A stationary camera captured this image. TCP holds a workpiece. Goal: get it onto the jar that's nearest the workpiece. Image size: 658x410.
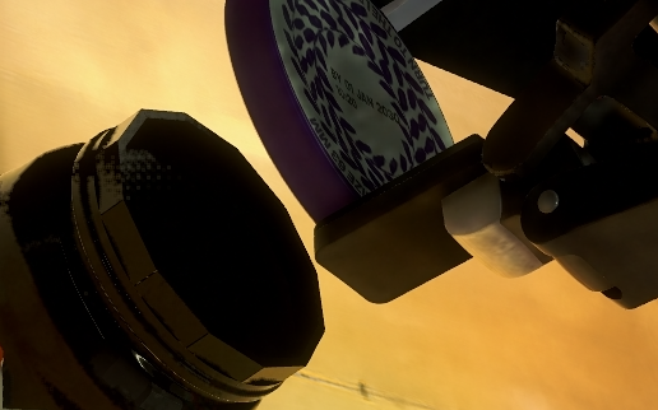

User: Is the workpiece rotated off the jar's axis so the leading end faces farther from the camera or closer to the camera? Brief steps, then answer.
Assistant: If it were straight, the workpiece would be seen about 65° from end-on
It's seen about 68° from end-on
Its back end leans 68 - 65 = 3° farther from the camera, so its leading end points closer to the camera
Answer: Closer

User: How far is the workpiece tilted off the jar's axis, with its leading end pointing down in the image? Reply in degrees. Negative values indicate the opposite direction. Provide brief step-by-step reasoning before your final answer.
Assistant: Leading end at (326, 122)
10 mm back along its center line: (370, 99)
If it were straight, that would be at (366, 95)
The difference has a component of 4.8 px down in the image
At about 5.33 px/mm, that's 4.8 / 5.33 = 0.9 mm
Its back end leans asin(0.9 / 10) = 5° that way, so its leading end points up in the image
Answer: -5

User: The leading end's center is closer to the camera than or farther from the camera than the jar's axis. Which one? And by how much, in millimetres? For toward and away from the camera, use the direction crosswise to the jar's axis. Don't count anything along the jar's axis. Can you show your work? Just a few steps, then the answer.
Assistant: Leading end at (326, 122), jar at (223, 236)
Gap along the axis ≈ 35.8 mm
Pushed straight on, it lands at (189, 217)
Its miss has a component of 17.8 px closer to the camera
Scale that way ≈ 2.41 px/mm
Offset = 17.8 / 2.41 = 7.4 mm
Answer: 7.4 mm closer
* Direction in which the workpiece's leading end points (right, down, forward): [-0.82, 0.43, 0.37]
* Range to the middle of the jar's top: 63.0 cm
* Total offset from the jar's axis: 10.0 mm
